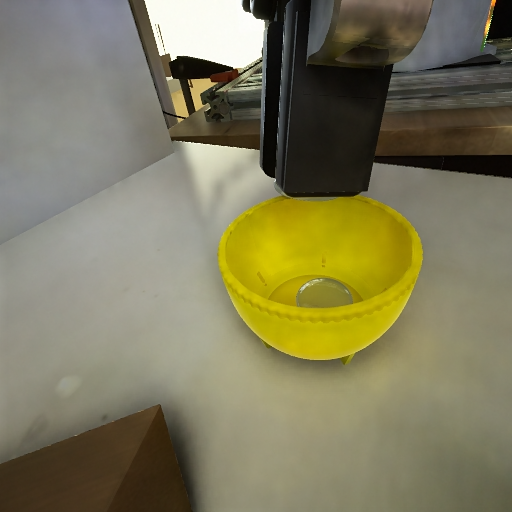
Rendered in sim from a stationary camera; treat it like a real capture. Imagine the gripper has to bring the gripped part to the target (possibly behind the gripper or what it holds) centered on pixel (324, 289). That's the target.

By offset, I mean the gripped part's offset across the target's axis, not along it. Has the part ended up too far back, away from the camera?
Yes
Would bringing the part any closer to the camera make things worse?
No
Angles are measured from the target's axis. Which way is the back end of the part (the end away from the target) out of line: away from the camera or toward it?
Away from the camera
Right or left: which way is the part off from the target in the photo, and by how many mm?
Left, 5.0 mm
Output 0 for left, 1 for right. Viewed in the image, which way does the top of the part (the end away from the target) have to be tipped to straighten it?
0
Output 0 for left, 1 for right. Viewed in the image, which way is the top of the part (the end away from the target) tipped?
1
